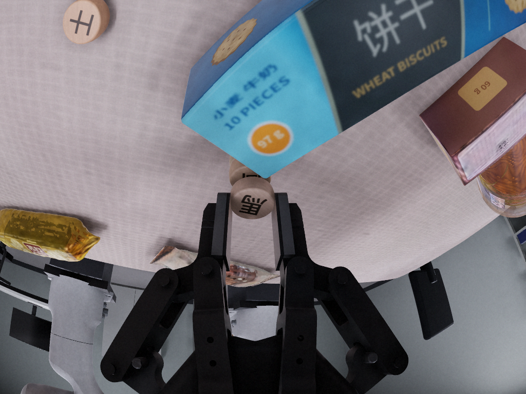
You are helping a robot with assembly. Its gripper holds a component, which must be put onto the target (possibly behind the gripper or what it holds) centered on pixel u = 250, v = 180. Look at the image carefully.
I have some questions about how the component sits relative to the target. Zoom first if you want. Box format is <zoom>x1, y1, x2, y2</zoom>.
<zoom>200, 140, 300, 240</zoom>
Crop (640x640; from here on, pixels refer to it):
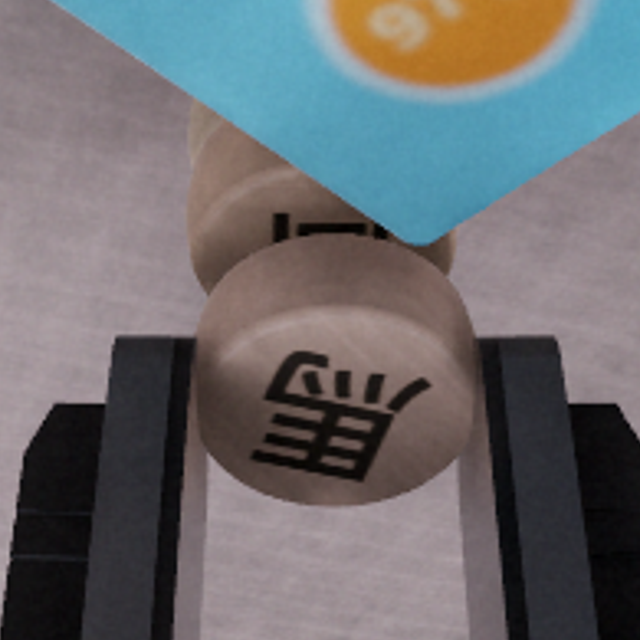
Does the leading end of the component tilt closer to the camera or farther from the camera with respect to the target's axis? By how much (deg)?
farther, 9 degrees
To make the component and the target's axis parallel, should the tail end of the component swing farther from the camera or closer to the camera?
farther
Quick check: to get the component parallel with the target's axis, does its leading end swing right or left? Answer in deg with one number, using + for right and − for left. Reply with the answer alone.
-2
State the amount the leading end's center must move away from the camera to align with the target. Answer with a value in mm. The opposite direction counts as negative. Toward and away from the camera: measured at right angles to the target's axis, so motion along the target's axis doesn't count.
-2.6
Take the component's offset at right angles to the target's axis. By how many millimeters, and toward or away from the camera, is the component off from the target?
2.6 mm away from the camera.
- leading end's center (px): [334, 334]
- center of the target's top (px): [324, 260]
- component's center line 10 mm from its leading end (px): [335, 414]
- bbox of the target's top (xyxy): [189, 165, 458, 342]
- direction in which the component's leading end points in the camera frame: [-0.05, -0.69, 0.72]
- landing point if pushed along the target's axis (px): [331, 278]
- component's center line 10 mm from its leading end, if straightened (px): [339, 426]
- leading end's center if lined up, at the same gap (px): [327, 316]
